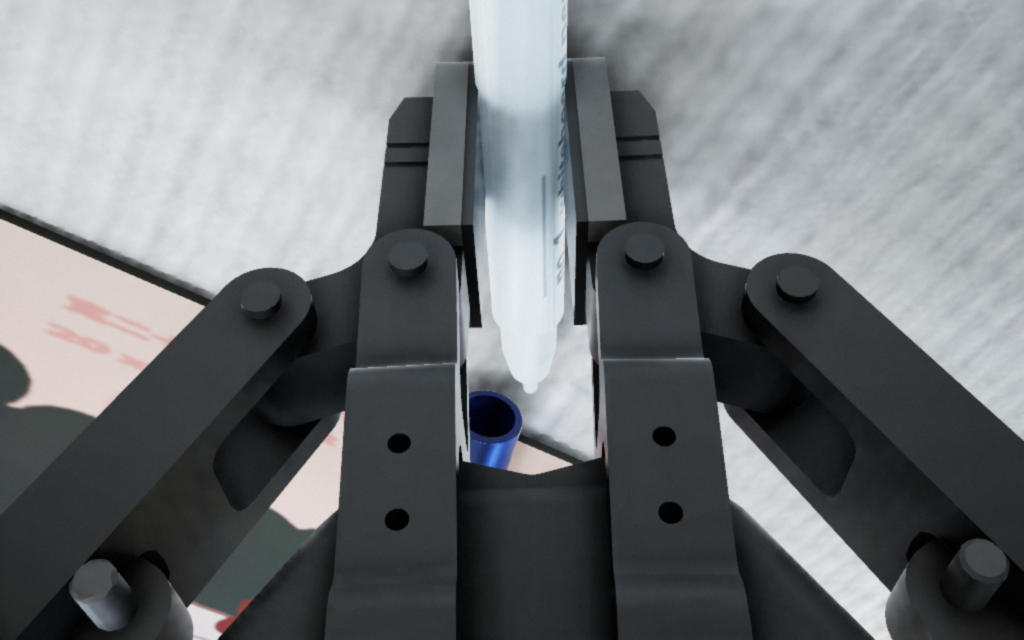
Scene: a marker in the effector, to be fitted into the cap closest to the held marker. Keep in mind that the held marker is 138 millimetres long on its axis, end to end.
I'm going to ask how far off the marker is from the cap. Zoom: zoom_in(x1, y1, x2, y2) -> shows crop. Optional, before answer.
zoom_in(430, 280, 630, 480)
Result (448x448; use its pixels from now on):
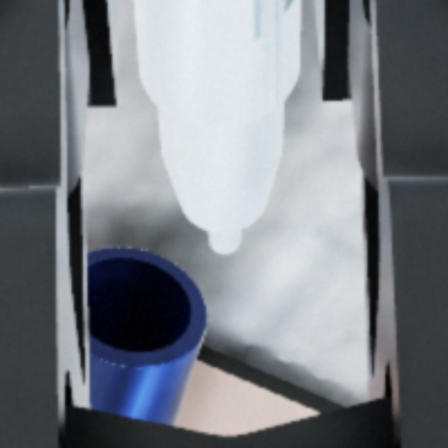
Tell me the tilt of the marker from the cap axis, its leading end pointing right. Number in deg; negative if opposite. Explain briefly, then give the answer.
Leading end at (224, 241)
30 mm back along its center line: (218, 38)
If it were straight, that would be at (297, 7)
The difference has a component of 67.4 px left
At about 11.82 px/mm, that's 67.4 / 11.82 = 5.7 mm
Its rear end leans asin(5.7 / 30) = 11° that way, so its leading end points right
Answer: 11
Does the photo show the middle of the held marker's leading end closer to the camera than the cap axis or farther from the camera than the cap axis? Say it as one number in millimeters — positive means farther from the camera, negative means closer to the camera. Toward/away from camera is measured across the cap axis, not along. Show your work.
Leading end at (224, 241), cap at (130, 304)
Gap along the axis ≈ 6.0 mm
Pushed straight in, it lands at (211, 283)
Its miss has a component of 43.0 px farther from the camera
Scale that way ≈ 7.8 px/mm
Offset = 43.0 / 7.8 = 5.5 mm
Answer: 5.5
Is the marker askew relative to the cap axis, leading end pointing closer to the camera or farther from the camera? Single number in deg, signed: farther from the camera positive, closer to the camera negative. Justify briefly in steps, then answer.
Leading end at (224, 241)
30 mm back along its center line: (218, 38)
If it were straight, that would be at (297, 7)
The difference has a component of 42.7 px closer to the camera
At about 7.69 px/mm, that's 42.7 / 7.69 = 5.6 mm
Its rear end leans asin(5.6 / 30) = 11° that way, so its leading end points farther from the camera
Answer: 11
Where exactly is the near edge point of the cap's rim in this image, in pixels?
(116, 349)
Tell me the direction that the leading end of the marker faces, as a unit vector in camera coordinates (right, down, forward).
[0.03, 0.62, 0.79]
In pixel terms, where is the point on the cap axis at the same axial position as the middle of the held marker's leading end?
(142, 262)
